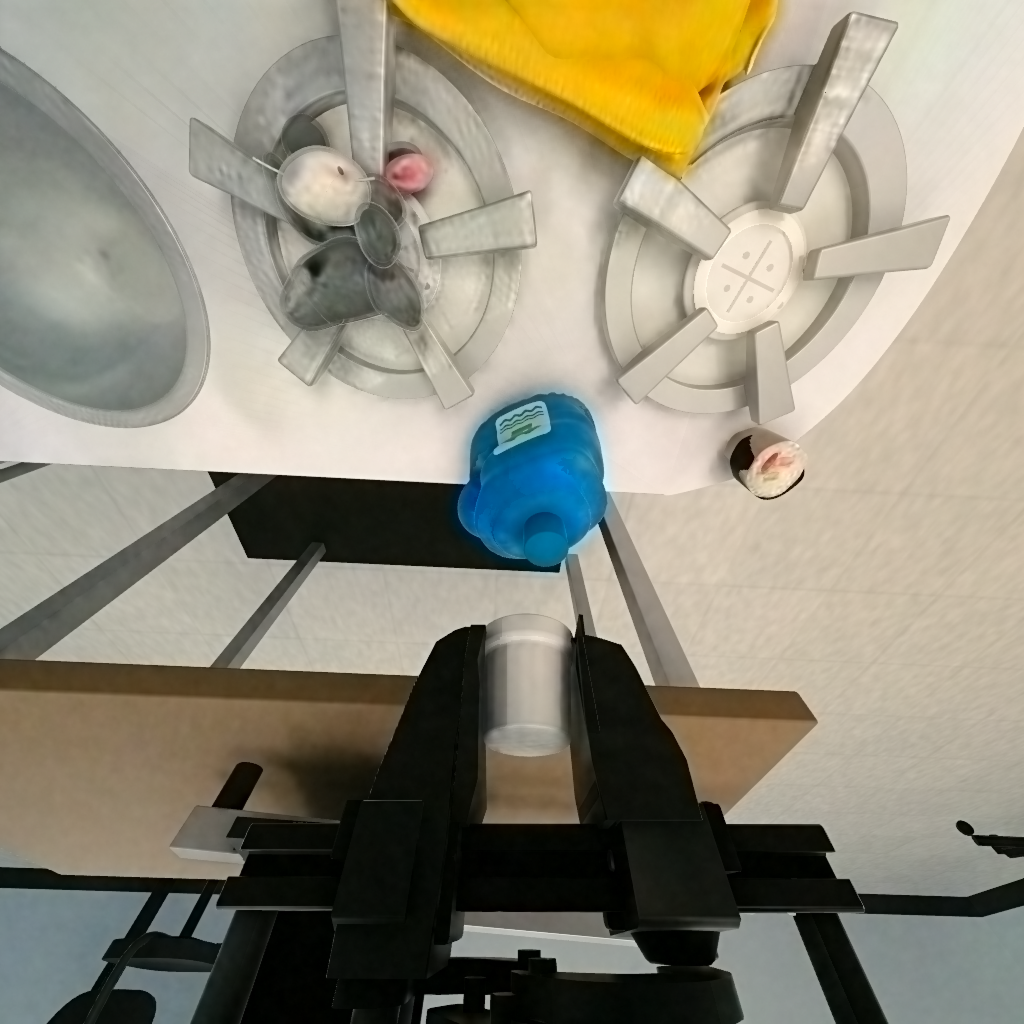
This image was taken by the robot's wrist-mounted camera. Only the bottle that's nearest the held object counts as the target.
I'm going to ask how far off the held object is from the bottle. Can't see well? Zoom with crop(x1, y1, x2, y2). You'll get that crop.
crop(360, 420, 690, 750)
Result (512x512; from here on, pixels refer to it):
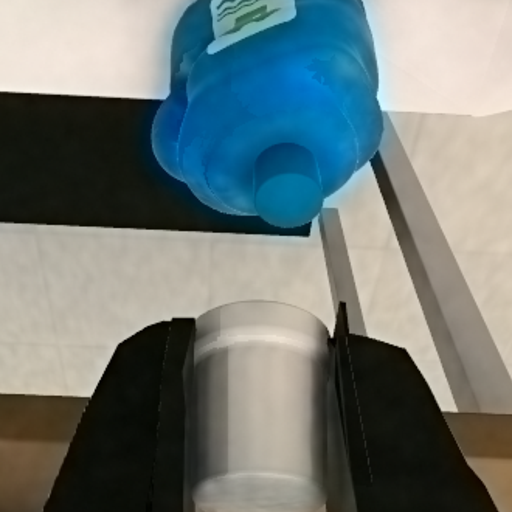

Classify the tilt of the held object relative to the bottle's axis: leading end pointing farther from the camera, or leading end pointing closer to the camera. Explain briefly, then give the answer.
If it were straight, the held object would be seen about 53° from end-on
It's seen about 60° from end-on
Its tail end leans 60 - 53 = 7° farther from the camera, so its leading end points closer to the camera
Final answer: closer

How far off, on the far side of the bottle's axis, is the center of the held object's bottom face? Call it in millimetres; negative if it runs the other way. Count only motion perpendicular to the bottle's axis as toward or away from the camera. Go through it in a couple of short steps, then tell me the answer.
Leading end at (257, 340), bottle at (289, 202)
Gap along the axis ≈ 32.9 mm
Pushed straight on, it lands at (254, 216)
Its miss has a component of 11.5 px farther from the camera
Scale that way ≈ 3.52 px/mm
Offset = 11.5 / 3.52 = 3.3 mm
Final answer: 3.3
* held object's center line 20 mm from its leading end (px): (258, 469)
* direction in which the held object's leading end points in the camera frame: [0.02, -0.64, 0.77]
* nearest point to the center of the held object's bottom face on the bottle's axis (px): (303, 325)
